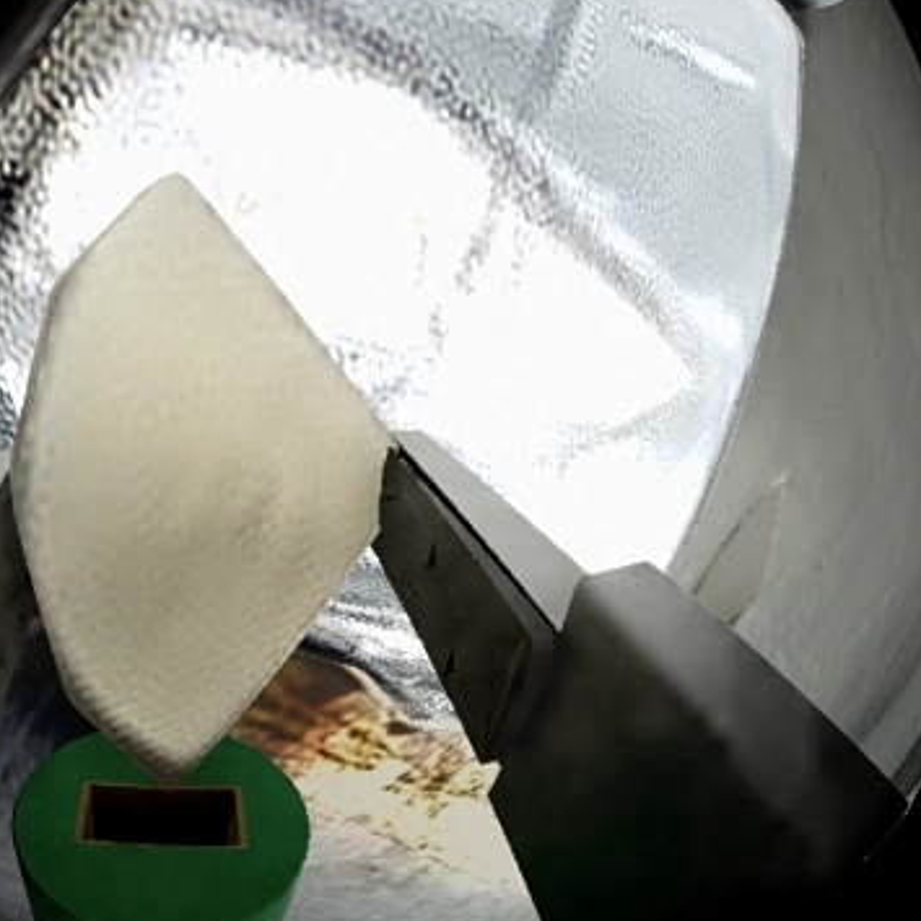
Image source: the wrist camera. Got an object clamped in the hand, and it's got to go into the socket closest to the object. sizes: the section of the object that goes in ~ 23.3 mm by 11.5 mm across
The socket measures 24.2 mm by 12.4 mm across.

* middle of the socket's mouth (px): [161, 815]
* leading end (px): [160, 763]
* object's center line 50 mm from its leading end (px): [170, 434]
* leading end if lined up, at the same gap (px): [163, 762]
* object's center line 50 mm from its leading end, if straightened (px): [172, 434]
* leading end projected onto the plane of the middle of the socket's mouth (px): [158, 816]
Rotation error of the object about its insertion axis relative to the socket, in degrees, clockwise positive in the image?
-18
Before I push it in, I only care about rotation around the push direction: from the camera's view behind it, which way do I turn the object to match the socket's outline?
Clockwise
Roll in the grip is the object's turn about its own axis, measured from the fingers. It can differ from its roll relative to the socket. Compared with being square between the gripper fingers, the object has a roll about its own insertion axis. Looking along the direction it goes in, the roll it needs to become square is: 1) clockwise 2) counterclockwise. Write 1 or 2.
1
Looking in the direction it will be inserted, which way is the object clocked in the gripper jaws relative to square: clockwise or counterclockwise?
Counterclockwise
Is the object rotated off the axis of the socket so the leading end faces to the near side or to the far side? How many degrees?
0 degrees
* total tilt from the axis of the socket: 0 degrees
